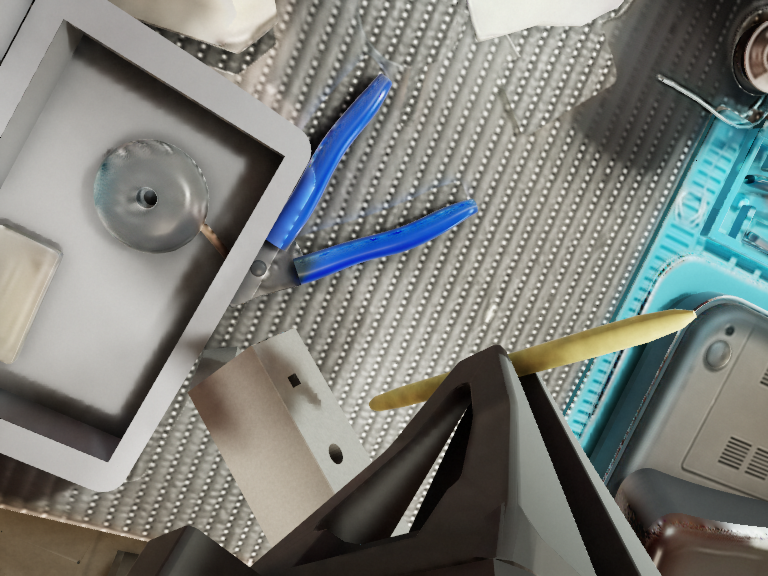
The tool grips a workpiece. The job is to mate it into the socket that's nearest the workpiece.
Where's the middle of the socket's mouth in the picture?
(335, 453)
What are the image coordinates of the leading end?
(372, 405)
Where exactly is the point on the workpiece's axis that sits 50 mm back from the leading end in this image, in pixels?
(484, 373)
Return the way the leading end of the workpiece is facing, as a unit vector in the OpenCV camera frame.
[-0.62, 0.33, 0.72]
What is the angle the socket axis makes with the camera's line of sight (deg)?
45°
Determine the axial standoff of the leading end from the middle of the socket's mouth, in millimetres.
24.4 mm
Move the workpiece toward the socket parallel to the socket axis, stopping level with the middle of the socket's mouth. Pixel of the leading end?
(325, 429)
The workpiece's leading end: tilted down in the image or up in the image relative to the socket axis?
Up
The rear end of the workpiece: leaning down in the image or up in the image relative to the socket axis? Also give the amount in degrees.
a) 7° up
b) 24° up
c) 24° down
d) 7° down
d
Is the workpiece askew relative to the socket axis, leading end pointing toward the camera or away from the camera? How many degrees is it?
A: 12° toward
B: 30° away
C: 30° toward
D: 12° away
D
